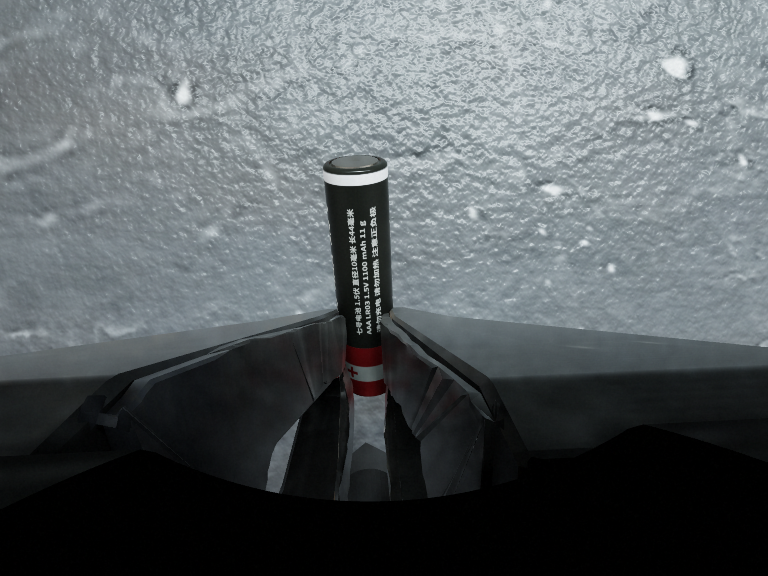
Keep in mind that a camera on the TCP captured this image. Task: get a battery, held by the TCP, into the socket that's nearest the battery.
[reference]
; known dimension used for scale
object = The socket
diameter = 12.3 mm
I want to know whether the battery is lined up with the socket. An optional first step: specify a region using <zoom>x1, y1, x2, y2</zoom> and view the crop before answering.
<zoom>160, 170, 550, 560</zoom>
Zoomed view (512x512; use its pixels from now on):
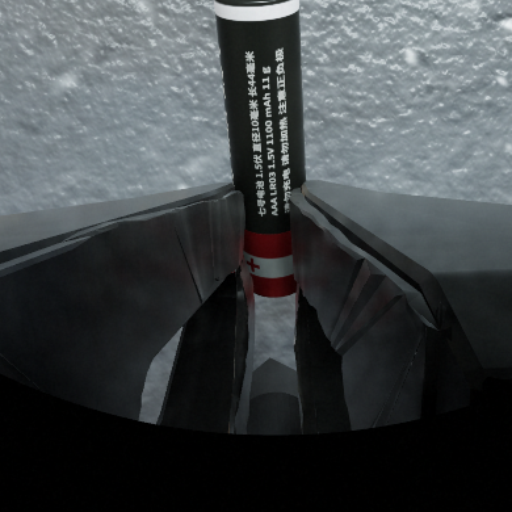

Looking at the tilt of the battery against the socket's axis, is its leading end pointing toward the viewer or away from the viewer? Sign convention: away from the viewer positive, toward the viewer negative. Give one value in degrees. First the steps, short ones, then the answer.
If it were straight, the battery would be seen about 57° from end-on
It's seen about 51° from end-on
Its rear end leans 57 - 51 = 6° toward the viewer, so its leading end points away from the viewer
So: 6

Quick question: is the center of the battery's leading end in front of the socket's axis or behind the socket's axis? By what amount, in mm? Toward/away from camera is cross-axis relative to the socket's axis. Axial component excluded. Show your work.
Leading end at (276, 283), socket at (273, 417)
Gap along the axis ≈ 27.7 mm
Pushed straight in, it lands at (285, 425)
Its miss has a component of 8.8 px toward the viewer
Scale that way ≈ 4.43 px/mm
Offset = 8.8 / 4.43 = 2.0 mm
So: 2.0 mm in front
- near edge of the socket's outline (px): (275, 445)
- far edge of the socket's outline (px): (272, 392)
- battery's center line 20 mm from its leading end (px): (268, 168)
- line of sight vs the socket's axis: 47 degrees
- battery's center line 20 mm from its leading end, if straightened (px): (269, 160)
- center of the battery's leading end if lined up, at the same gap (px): (264, 277)
